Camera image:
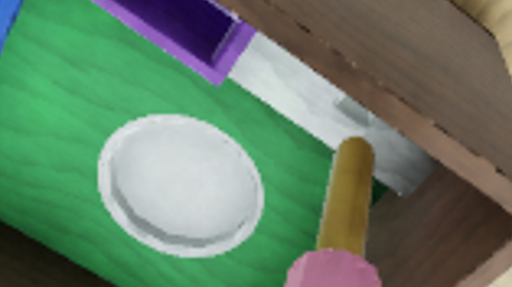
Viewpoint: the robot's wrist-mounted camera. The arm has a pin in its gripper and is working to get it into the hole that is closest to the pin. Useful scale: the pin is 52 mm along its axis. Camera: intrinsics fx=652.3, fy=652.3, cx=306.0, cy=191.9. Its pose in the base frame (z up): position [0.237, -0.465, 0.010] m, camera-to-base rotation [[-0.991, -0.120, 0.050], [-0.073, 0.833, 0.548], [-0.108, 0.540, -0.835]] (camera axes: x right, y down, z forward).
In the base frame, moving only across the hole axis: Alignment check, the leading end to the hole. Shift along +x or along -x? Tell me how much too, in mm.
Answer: -x, 0.9 mm

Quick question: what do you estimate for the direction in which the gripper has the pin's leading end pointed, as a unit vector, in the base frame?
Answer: [-0.03, -0.14, -0.99]

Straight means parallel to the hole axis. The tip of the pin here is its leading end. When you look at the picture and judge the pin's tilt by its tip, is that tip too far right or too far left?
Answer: The tip is too far right.

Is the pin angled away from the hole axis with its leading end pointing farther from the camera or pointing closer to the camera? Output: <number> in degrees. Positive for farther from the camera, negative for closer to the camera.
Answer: -8

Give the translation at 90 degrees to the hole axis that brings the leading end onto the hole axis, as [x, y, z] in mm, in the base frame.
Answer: [-0.9, 2.3, 0.0]

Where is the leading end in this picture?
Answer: (356, 143)

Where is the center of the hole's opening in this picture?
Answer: (365, 101)

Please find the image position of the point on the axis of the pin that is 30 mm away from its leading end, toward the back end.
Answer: (334, 283)

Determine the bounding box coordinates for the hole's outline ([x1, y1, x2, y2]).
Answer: [334, 72, 396, 129]

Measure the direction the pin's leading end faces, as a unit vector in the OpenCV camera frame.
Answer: [0.15, -0.64, 0.75]

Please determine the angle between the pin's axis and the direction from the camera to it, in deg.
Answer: 36 deg

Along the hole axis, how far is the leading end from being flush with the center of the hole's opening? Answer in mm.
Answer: 20.9 mm

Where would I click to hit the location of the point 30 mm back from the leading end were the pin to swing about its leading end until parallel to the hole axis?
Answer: (346, 260)

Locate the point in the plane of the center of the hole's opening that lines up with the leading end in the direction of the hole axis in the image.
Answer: (361, 89)
